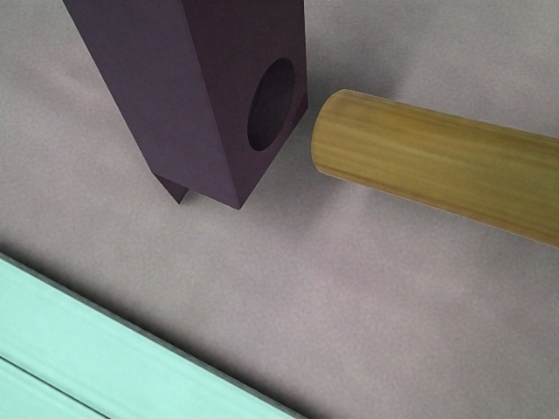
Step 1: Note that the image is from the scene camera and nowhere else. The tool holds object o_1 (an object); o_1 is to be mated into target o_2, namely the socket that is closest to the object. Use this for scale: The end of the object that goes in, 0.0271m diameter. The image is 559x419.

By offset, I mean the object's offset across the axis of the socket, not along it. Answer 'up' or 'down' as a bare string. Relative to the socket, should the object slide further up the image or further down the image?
up
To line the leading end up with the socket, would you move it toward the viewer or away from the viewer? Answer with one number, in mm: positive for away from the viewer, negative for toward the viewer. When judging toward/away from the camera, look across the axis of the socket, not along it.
-15
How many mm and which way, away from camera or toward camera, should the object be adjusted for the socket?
15 mm toward the camera.
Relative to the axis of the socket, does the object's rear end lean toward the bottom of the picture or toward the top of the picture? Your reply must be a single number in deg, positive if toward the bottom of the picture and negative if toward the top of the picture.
-4
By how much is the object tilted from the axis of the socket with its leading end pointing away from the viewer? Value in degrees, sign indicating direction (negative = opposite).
12
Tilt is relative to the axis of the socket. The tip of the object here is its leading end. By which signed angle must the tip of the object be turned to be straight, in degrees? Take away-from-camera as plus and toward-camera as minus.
-12°
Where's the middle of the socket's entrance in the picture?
(272, 105)
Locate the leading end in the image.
(332, 131)
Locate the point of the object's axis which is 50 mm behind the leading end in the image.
(494, 176)
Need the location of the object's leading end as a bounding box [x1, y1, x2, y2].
[308, 88, 353, 172]
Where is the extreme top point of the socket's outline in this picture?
(288, 58)
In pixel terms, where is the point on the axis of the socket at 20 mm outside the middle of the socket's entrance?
(333, 127)
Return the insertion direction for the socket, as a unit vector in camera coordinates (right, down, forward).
[-0.87, -0.37, 0.31]
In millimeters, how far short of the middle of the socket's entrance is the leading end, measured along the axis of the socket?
16 mm
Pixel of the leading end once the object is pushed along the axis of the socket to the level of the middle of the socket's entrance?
(288, 115)
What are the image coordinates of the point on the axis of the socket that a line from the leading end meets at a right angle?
(320, 122)
